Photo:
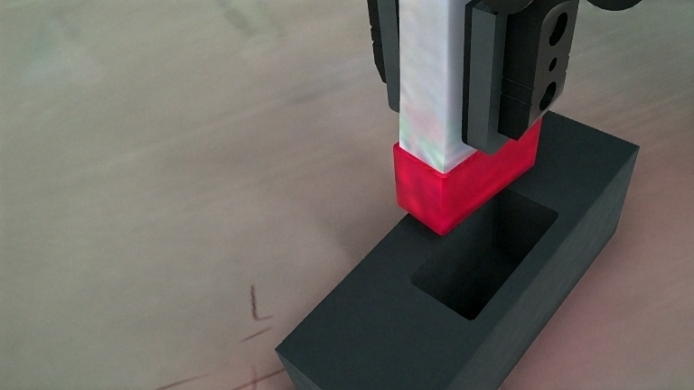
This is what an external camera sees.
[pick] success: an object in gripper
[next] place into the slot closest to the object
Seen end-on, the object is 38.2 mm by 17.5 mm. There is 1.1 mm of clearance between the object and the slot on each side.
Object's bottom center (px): (466, 183)
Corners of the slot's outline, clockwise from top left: (496, 182), (560, 214), (471, 322), (406, 280)
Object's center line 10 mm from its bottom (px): (468, 156)
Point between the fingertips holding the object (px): (463, 88)
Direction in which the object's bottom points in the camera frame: [0.10, 0.71, 0.70]
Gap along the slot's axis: 3.4 mm
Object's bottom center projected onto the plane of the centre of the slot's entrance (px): (466, 191)
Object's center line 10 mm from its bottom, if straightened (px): (466, 158)

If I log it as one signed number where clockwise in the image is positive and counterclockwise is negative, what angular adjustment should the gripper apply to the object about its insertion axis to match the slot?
-6°

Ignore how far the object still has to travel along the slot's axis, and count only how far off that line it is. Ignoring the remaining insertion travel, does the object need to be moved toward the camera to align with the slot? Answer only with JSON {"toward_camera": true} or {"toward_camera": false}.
{"toward_camera": true}

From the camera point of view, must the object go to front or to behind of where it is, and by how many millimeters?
To front, 18.7 mm

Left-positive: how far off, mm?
4.8 mm

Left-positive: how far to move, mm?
-4.8 mm

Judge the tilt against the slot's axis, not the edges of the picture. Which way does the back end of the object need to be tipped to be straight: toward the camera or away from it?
The back end needs to be tipped toward the camera.
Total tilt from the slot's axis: 5°
